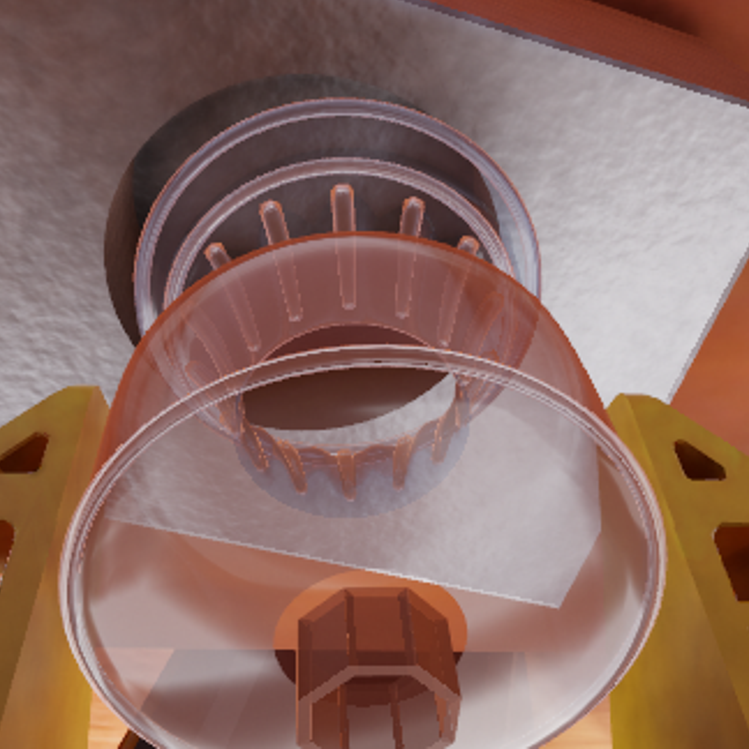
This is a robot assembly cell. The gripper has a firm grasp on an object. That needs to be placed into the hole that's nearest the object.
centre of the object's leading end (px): (339, 289)
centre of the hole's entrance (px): (304, 269)
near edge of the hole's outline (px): (296, 73)
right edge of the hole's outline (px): (501, 263)
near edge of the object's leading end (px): (335, 95)
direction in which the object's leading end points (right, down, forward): [-0.06, -0.49, 0.87]
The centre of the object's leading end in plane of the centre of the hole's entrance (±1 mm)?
no
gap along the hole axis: 8 mm
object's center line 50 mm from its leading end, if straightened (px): (350, 462)
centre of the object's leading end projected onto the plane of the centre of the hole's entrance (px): (338, 270)
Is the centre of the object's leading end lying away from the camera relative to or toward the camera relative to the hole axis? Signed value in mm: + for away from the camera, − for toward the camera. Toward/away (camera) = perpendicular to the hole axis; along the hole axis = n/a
0
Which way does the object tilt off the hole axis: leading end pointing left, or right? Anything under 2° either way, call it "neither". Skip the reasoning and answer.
neither
